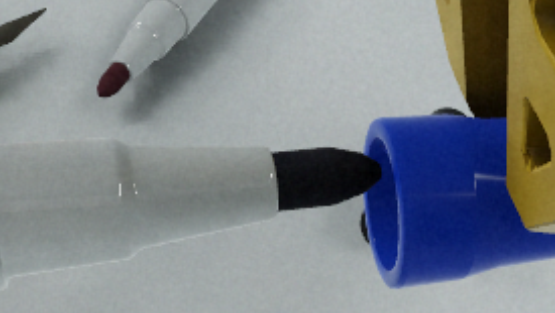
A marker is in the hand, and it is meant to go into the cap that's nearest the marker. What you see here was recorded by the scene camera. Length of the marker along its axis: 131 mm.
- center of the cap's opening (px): (381, 204)
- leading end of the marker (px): (380, 170)
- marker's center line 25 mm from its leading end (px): (52, 205)
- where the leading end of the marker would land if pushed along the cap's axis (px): (386, 170)
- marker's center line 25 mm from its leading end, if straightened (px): (52, 201)

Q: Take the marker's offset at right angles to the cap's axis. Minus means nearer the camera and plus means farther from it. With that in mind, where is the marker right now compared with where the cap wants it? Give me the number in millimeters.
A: -3.2 mm

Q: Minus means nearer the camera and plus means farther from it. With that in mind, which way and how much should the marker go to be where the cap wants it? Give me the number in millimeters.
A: +3.2 mm

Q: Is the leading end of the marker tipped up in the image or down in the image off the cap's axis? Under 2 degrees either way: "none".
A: none
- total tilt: 1 degree
